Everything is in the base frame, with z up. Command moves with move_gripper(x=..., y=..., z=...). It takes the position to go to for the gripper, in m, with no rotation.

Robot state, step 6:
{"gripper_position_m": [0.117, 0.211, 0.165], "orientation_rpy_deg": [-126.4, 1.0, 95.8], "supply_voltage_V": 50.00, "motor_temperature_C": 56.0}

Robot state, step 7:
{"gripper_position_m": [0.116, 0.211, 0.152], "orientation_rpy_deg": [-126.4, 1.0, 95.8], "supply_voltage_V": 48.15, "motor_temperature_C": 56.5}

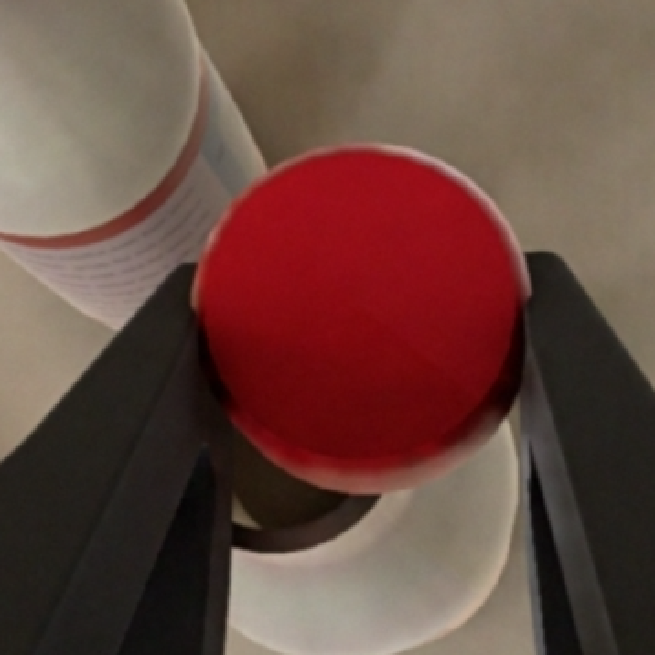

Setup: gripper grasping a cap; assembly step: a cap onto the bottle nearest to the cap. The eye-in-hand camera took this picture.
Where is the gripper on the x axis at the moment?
0.116
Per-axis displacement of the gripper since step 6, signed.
[-0.001, 0.000, -0.013]
